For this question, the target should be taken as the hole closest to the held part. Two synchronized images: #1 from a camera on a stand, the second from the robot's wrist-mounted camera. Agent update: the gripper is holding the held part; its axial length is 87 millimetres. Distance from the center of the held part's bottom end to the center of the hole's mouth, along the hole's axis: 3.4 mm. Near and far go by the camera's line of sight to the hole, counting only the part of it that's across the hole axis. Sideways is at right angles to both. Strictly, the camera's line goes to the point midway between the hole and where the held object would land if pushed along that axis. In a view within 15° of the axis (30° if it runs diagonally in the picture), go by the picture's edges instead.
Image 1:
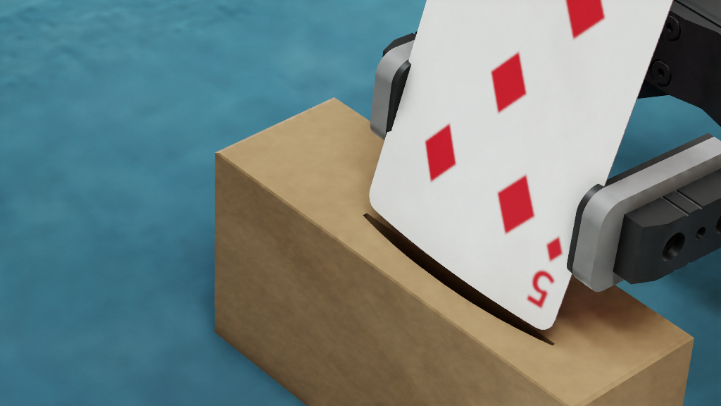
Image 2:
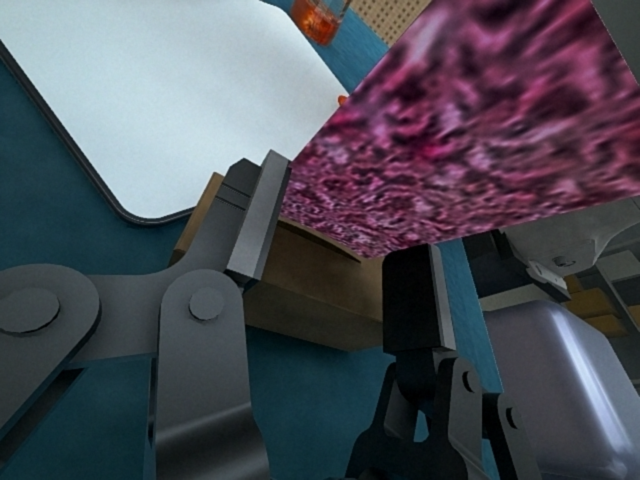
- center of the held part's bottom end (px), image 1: (450, 267)
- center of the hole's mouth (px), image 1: (450, 280)
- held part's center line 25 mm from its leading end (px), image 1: (485, 162)
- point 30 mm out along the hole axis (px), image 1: (460, 163)
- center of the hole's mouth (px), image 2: (310, 236)
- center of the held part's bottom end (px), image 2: (315, 233)
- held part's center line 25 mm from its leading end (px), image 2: (351, 216)
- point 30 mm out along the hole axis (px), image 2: (357, 197)
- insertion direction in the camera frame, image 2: [-0.56, 0.45, 0.70]
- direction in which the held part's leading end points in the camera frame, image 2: [-0.49, 0.20, 0.85]
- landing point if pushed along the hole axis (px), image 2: (311, 236)
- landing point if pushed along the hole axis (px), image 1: (449, 279)
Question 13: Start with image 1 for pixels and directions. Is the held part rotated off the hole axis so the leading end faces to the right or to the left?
left
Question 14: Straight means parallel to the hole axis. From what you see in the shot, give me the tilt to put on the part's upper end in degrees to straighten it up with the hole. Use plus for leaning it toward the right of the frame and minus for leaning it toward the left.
-12°
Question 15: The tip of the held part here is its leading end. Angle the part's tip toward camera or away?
away
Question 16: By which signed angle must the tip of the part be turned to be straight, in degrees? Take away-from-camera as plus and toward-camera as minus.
+11°
